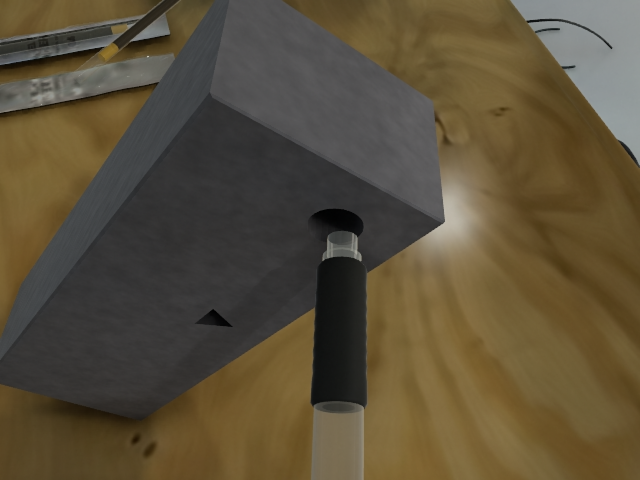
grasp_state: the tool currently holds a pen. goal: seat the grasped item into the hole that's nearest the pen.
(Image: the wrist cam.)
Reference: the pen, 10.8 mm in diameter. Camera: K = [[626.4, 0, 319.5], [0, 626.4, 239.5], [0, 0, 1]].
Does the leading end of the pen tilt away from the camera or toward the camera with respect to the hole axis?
toward

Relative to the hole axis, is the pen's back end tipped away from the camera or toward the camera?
away

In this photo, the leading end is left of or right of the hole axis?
right

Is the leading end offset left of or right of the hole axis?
right

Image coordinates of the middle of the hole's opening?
(335, 226)

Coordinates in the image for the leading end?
(342, 238)

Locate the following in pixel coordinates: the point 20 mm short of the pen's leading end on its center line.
(340, 323)

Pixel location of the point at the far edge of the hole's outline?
(334, 243)

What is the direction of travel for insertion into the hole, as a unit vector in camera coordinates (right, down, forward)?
[0.04, -0.81, 0.59]

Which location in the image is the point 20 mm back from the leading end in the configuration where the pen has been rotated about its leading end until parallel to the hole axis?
(340, 318)

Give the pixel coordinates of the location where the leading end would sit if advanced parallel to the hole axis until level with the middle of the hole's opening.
(342, 227)
